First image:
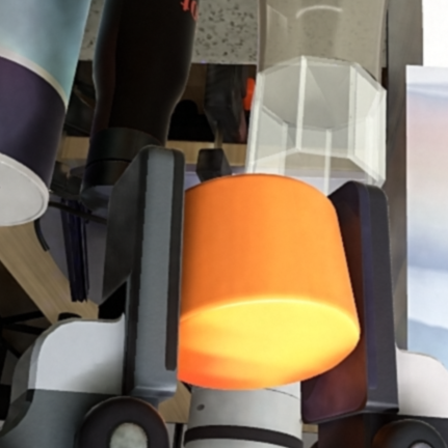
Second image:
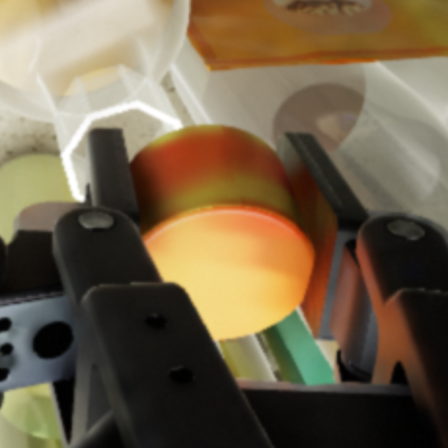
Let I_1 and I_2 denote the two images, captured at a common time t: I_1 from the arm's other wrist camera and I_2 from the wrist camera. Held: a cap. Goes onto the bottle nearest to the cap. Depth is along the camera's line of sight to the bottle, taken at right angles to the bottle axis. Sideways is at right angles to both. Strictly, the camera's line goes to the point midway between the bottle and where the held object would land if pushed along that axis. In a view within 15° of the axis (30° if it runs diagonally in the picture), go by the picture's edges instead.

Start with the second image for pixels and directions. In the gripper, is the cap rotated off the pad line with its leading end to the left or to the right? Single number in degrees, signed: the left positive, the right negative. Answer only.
0
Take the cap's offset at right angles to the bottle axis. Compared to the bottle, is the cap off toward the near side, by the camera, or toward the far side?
Toward the far side, 5 mm.
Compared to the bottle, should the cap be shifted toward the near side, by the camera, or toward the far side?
Toward the near side, 5 mm.
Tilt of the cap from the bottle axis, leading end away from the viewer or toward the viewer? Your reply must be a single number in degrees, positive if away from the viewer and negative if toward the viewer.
-8
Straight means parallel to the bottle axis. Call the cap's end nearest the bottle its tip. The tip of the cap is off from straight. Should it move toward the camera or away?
away
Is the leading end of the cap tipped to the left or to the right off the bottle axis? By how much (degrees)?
10° right
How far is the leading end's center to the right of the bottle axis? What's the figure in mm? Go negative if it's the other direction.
11
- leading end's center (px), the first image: (244, 225)
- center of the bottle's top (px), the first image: (312, 184)
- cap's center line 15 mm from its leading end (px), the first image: (252, 305)
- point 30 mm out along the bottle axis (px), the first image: (303, 348)
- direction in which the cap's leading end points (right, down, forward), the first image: [-0.09, -0.81, 0.58]
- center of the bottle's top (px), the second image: (126, 160)
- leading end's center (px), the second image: (202, 188)
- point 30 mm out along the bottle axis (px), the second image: (158, 244)
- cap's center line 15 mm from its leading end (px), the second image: (213, 245)
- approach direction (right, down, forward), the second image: [-0.09, -0.41, 0.91]
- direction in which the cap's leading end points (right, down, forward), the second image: [0.02, -0.58, 0.82]
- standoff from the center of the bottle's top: 11 mm
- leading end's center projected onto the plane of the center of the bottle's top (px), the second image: (187, 160)
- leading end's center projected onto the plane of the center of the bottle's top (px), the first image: (250, 166)
